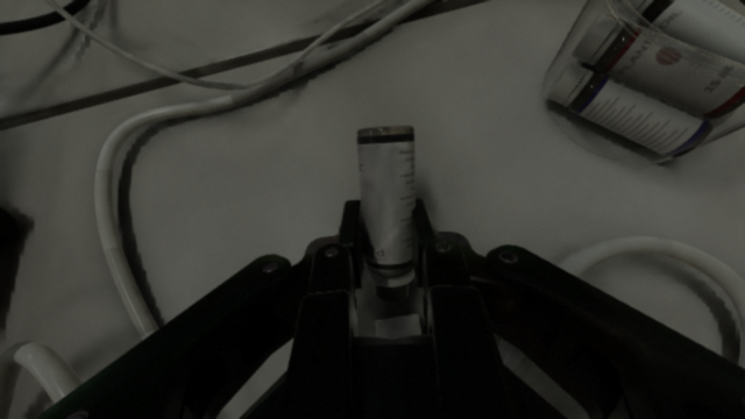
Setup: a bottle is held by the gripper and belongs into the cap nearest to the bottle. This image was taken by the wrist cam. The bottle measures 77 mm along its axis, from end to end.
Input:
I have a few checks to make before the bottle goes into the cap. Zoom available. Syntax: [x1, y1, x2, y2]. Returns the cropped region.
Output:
[300, 180, 490, 370]
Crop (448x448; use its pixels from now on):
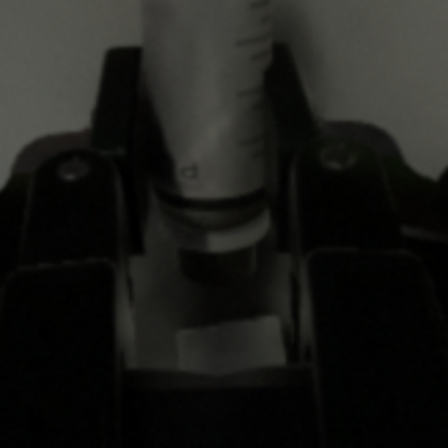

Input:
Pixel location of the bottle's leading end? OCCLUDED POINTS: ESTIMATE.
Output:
(215, 264)

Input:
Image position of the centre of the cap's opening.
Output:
(226, 324)

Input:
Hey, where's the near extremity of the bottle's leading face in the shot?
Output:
(216, 287)

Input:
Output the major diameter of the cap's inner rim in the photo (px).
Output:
84 px

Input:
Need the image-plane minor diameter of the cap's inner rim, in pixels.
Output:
4 px

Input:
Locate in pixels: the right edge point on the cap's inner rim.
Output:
(268, 318)

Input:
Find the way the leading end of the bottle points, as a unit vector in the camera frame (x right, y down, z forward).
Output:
[0.05, 0.97, 0.25]

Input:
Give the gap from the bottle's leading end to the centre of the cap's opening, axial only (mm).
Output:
12.1 mm

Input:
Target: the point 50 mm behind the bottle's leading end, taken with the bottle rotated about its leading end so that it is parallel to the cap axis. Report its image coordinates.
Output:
(177, 41)

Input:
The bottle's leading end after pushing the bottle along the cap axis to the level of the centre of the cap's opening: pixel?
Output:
(226, 327)

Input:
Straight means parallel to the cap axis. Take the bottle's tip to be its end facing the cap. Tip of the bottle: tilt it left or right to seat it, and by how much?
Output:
Right by 7°

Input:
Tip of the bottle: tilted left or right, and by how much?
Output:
Left by 7°

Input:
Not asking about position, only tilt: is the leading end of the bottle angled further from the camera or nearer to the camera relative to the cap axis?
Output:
Further

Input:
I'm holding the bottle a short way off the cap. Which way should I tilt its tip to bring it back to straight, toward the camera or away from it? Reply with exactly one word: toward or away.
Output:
toward

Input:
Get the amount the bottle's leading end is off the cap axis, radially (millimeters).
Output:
9.3 mm
